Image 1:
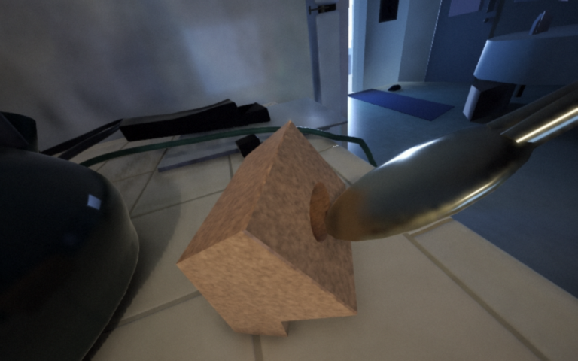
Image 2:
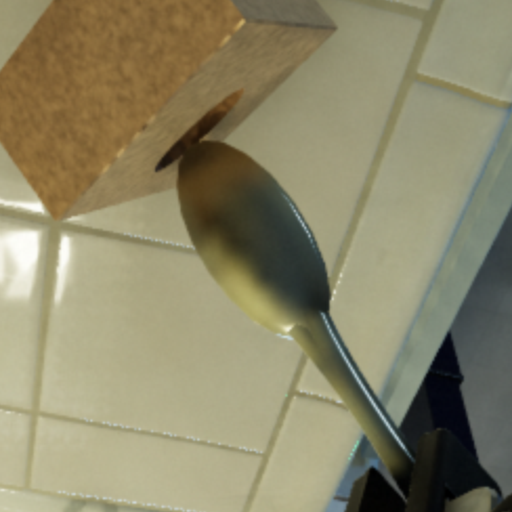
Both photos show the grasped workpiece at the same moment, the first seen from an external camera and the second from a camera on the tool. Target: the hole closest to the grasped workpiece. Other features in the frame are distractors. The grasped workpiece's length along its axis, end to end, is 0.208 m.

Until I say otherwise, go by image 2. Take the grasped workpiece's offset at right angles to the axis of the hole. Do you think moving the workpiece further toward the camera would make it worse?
No
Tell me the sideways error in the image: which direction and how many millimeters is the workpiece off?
Left, 4.7 mm
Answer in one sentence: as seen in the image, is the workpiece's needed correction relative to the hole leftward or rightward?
Its needed correction is rightward.
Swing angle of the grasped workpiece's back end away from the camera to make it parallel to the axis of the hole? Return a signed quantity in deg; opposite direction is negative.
5
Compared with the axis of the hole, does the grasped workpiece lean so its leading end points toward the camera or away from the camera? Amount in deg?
5° away
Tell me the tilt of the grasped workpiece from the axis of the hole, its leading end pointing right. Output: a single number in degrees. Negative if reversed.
2
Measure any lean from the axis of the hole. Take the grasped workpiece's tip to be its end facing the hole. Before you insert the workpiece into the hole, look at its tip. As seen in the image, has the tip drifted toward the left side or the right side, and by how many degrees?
The right side, 2 degrees
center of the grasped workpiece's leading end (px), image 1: [324, 224]
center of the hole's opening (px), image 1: [321, 207]
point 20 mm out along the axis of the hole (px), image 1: [365, 187]
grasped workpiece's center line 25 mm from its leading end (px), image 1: [383, 195]
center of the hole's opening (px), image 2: [198, 131]
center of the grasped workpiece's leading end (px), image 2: [187, 147]
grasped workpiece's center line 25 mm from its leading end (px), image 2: [238, 222]
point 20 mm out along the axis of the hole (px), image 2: [243, 192]
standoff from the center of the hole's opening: 0.1 mm
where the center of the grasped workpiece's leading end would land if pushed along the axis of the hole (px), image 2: [187, 147]
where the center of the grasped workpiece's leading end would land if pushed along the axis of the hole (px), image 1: [324, 224]
